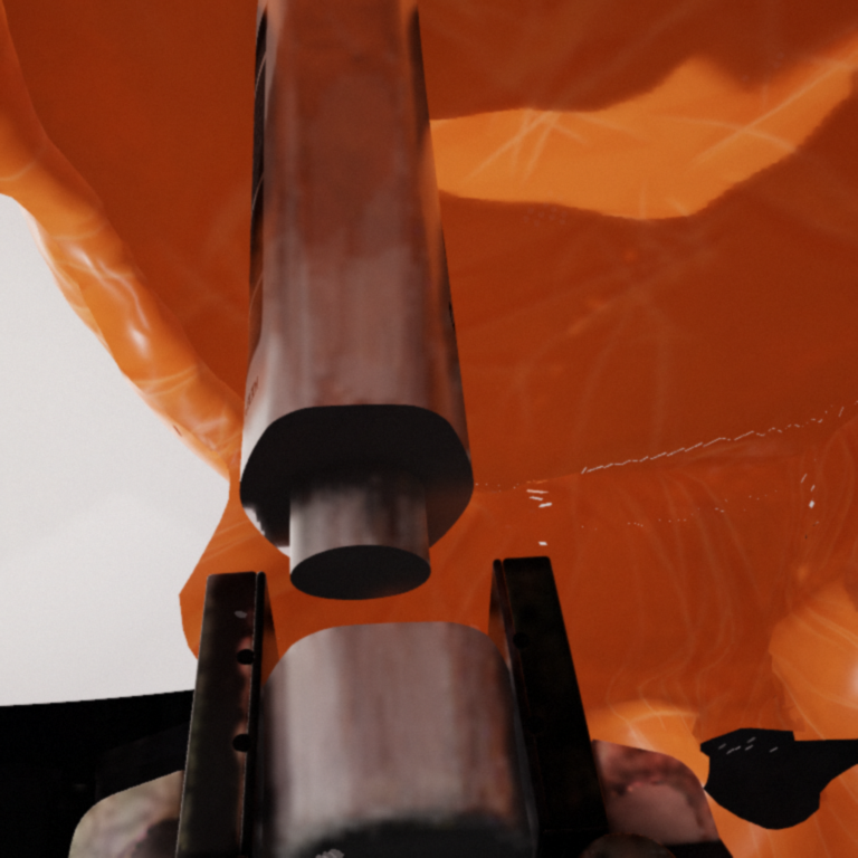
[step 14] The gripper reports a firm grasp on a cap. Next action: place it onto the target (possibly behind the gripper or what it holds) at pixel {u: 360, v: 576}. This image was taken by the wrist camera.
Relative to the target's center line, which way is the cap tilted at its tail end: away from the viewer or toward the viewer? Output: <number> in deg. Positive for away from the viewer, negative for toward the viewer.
-7
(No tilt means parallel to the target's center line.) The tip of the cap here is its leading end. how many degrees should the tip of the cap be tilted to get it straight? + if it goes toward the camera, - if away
+7°
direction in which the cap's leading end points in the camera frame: [-0.08, -0.79, 0.61]
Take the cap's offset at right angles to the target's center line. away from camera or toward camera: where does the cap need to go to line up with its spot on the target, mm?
toward camera, 3 mm
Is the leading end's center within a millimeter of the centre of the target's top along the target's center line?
no
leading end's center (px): (386, 707)
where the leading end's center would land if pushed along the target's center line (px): (380, 583)
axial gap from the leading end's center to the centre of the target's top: 16 mm
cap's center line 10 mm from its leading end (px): (391, 789)
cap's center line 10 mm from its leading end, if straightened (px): (390, 792)
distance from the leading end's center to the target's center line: 4 mm
